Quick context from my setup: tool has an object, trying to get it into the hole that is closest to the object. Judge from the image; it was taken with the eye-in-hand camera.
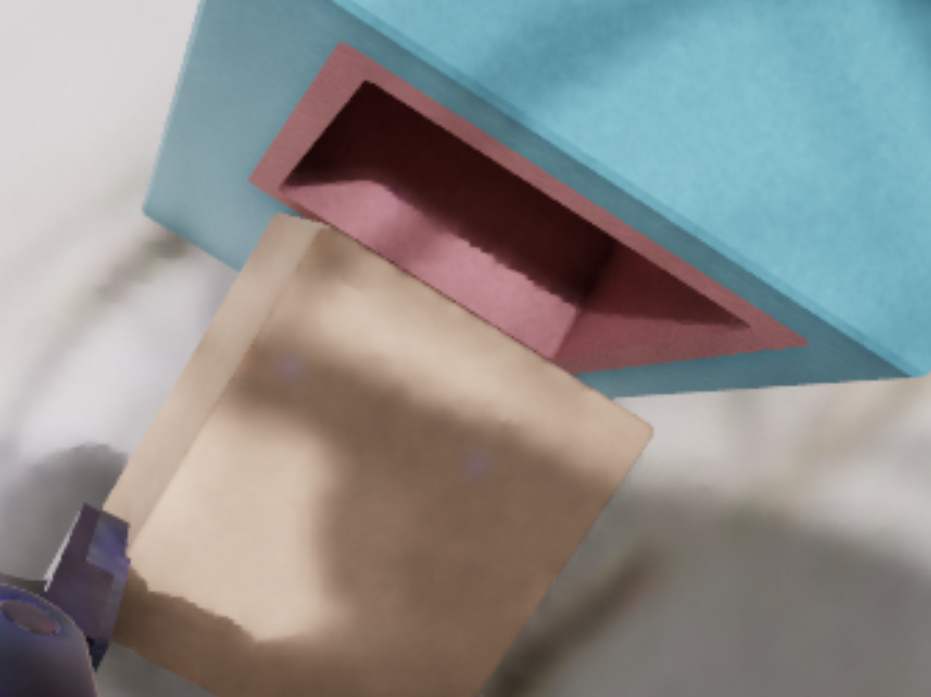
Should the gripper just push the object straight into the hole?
No. Tilt the object's tail end 2° right and 12° to the near side, pivoting on its leading end. Roll it 3° counterclockwise, as seen from its tail end. Shift the object 10.5 mm to the near side. Then push it straight in.

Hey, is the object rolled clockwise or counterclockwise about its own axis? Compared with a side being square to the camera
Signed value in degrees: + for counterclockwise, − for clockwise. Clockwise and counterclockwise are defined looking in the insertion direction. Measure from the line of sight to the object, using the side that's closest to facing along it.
-14

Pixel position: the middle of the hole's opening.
(477, 247)

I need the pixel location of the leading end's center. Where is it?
(443, 305)

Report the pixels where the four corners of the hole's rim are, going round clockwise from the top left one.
(366, 78), (754, 327), (551, 359), (276, 189)

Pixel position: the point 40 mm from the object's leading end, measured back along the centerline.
(271, 580)

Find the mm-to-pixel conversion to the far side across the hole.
2.6

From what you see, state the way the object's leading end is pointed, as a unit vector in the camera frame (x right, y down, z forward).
[0.51, -0.84, -0.18]

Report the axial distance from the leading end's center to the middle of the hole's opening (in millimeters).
5.0 mm

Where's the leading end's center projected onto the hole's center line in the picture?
(455, 286)

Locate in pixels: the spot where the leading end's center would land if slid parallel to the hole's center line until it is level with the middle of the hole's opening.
(463, 269)
